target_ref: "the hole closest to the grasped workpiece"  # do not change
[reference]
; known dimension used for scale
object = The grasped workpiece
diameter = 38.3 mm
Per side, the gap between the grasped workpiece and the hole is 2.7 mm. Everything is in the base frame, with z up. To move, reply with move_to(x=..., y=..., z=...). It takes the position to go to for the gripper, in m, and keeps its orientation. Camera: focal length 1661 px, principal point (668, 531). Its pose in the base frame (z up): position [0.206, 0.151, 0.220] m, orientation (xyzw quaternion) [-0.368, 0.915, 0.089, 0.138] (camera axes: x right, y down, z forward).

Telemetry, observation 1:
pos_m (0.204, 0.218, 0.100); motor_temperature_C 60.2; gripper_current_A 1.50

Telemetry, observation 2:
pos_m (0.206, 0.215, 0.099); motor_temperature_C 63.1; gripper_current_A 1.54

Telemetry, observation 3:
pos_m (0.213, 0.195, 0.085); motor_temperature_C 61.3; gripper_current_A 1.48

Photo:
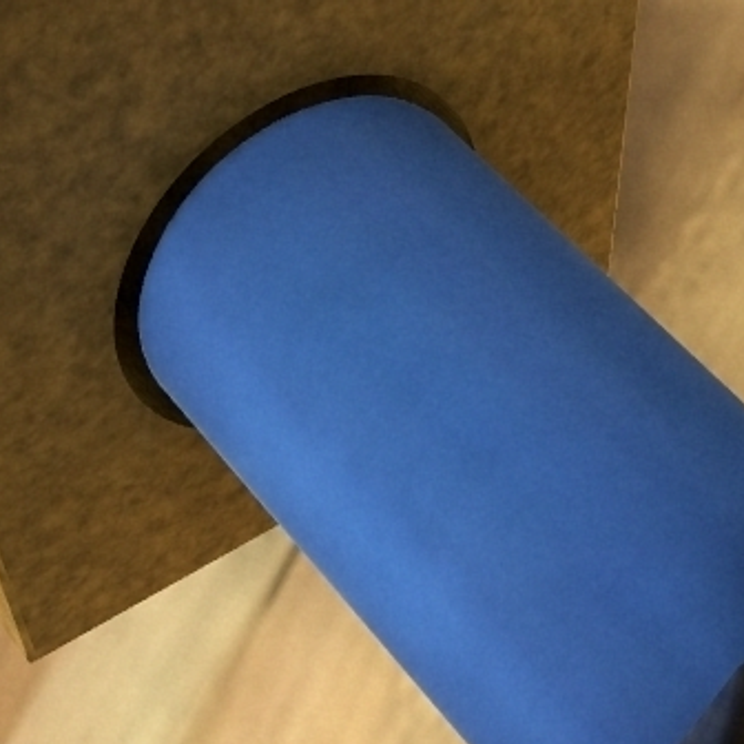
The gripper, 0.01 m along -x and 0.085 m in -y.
move_to(x=0.203, y=0.110, z=0.085)

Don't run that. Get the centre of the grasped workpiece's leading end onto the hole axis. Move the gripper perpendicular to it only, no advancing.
move_to(x=0.212, y=0.196, z=0.082)
